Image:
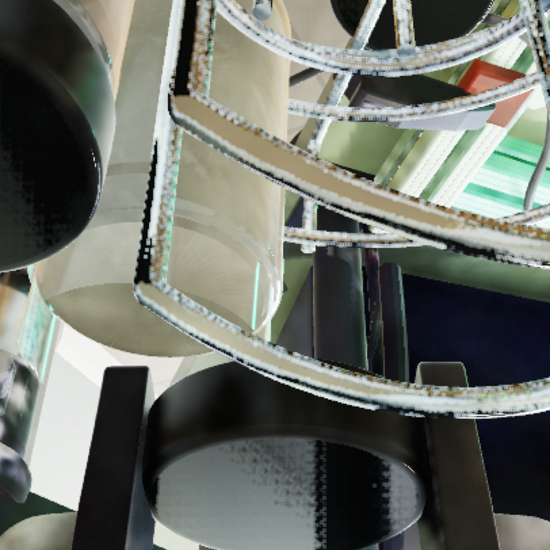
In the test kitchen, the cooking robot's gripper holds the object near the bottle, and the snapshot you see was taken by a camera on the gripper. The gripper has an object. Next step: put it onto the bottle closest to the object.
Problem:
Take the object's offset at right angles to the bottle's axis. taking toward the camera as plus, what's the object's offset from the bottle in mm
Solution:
-6.7 mm
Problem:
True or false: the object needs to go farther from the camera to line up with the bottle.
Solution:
False
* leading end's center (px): (284, 433)
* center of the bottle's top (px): (154, 297)
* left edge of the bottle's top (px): (41, 288)
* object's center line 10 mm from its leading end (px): (284, 489)
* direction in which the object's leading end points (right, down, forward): [0.01, -0.78, 0.62]
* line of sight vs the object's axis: 61°
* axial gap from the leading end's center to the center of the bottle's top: 20.7 mm
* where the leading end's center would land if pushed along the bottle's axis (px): (286, 330)
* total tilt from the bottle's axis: 1°
